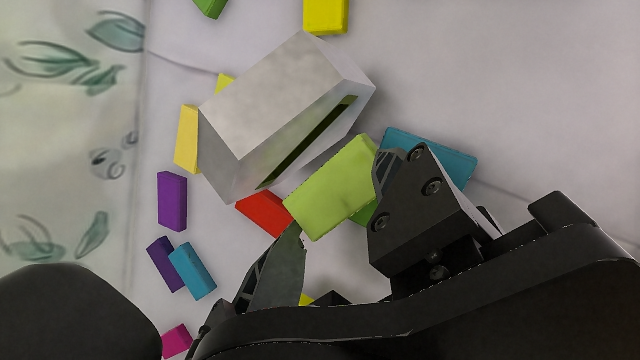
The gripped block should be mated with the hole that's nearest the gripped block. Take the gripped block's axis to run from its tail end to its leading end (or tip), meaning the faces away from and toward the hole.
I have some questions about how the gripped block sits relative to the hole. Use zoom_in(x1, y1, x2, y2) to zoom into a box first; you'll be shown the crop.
zoom_in(230, 80, 390, 240)
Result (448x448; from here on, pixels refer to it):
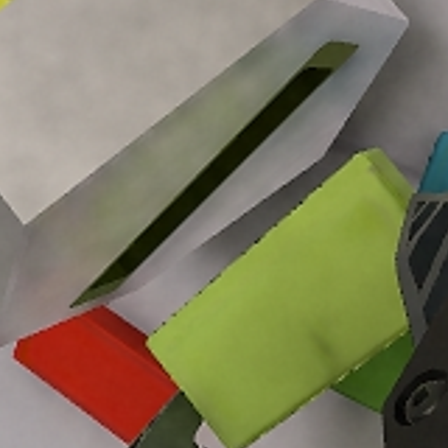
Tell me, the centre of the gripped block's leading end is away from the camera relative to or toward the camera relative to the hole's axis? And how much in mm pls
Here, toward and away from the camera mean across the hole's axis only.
Can't tell exactly from this view: somewhere between 1.0 mm toward and 9.0 mm away. A closer look or another angle would help.
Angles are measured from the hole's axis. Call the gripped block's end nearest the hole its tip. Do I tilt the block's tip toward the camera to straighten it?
No.
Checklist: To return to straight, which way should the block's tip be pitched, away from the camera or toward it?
The tip should be pitched 2° away from the camera.
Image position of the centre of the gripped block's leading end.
(253, 247)
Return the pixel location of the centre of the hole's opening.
(204, 185)
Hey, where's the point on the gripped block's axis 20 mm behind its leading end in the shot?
(316, 327)
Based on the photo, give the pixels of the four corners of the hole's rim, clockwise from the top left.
(304, 66), (335, 68), (128, 275), (85, 292)
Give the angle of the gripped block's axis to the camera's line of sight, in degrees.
84 deg
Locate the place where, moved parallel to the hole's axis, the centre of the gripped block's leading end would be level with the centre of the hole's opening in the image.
(206, 188)
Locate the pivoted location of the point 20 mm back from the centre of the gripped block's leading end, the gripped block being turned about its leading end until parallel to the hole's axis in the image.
(317, 327)
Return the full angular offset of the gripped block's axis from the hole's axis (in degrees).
2 deg
